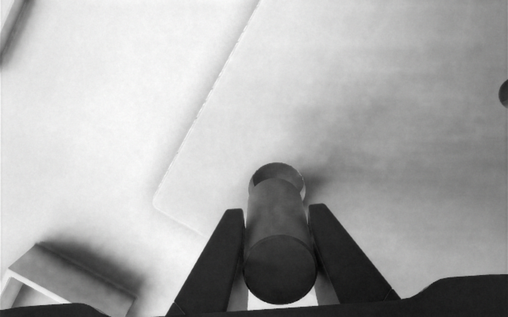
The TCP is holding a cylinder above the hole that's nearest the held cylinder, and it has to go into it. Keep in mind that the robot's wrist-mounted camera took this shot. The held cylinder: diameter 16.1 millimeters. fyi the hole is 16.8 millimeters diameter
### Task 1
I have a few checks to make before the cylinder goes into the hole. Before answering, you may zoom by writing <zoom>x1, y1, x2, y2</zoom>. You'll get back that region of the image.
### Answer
<zoom>160, 107, 370, 317</zoom>
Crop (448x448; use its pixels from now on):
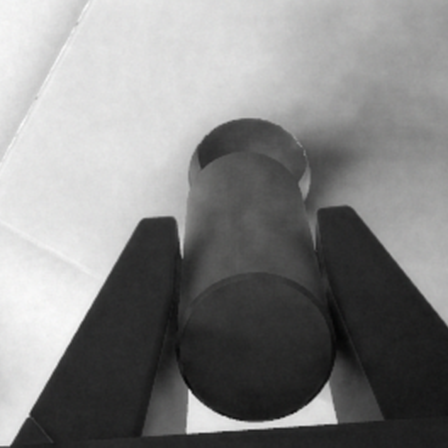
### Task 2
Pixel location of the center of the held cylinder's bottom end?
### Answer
x=244, y=207
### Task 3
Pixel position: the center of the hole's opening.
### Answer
x=249, y=177
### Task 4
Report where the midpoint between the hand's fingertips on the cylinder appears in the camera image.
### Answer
x=234, y=244
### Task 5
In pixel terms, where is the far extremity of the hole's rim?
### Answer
x=241, y=233
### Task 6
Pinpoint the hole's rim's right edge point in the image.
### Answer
x=309, y=185
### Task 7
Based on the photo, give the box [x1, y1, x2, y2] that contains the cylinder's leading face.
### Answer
[186, 151, 302, 262]
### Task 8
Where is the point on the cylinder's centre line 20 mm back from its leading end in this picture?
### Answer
x=248, y=254
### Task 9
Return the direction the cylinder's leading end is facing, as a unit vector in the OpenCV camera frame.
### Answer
[0.01, -0.22, 0.98]
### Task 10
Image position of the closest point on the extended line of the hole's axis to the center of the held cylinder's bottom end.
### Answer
x=248, y=184
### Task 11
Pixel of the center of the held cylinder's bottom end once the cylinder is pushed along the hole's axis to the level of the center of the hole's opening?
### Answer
x=246, y=198
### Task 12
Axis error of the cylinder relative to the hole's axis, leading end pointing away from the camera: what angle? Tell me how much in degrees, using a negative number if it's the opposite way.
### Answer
1
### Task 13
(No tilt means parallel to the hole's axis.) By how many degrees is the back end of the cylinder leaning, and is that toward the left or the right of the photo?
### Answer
4°, toward the right.
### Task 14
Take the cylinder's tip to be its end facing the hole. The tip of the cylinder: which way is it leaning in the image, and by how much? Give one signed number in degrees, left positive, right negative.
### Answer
4°
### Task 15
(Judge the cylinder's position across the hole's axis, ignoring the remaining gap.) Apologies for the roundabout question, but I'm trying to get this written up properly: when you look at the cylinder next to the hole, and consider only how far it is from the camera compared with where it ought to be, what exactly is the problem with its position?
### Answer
It's too far from the camera
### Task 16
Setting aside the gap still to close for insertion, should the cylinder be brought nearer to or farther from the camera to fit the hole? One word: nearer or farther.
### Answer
nearer
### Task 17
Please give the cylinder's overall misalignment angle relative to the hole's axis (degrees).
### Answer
4
